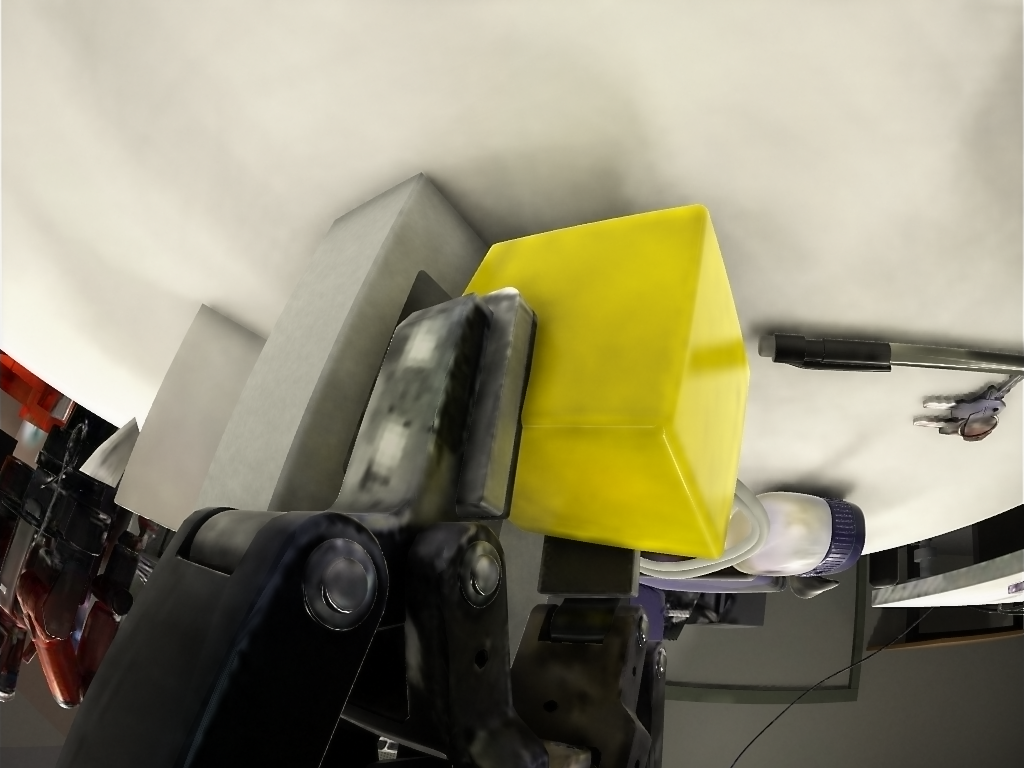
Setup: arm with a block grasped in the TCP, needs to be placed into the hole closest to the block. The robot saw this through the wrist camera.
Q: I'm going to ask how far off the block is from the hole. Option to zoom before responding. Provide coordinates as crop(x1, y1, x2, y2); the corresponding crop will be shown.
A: crop(210, 40, 790, 620)
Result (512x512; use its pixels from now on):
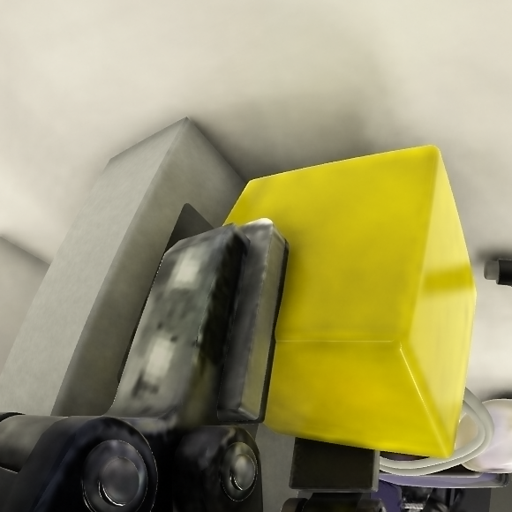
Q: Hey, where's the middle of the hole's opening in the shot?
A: (219, 332)
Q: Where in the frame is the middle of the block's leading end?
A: (260, 310)
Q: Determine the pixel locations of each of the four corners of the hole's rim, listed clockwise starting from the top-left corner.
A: (185, 200), (286, 300), (252, 449), (114, 382)
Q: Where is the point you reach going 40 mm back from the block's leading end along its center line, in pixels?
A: (410, 309)
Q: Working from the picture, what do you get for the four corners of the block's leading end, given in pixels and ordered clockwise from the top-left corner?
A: (247, 178), (324, 296), (273, 434), (157, 334)
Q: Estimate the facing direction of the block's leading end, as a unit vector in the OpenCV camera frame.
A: [-0.80, 0.02, 0.59]
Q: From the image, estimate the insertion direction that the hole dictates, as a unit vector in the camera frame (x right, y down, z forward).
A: [-0.82, 0.11, 0.57]
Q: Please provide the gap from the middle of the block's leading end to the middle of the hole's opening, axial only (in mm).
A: 10 mm
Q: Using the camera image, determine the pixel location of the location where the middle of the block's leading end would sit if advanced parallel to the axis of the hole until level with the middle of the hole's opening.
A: (230, 314)
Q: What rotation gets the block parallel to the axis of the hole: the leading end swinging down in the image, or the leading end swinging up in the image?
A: down
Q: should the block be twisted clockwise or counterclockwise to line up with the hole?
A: counterclockwise
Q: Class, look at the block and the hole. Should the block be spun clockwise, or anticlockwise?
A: anticlockwise
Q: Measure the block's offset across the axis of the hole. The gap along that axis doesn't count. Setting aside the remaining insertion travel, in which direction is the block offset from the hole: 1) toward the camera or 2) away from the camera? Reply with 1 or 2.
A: 2
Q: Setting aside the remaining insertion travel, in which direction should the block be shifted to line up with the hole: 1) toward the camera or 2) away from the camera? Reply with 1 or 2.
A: 1
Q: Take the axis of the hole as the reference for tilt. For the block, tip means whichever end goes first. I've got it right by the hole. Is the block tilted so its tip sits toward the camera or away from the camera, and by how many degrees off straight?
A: Tip away from the camera, 1.9°
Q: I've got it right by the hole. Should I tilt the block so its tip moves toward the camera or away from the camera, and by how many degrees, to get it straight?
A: Tip toward the camera, 1.9°
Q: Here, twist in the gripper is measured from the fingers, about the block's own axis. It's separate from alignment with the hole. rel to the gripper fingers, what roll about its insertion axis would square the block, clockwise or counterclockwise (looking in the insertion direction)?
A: counterclockwise
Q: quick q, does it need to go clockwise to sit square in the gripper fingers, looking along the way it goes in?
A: no
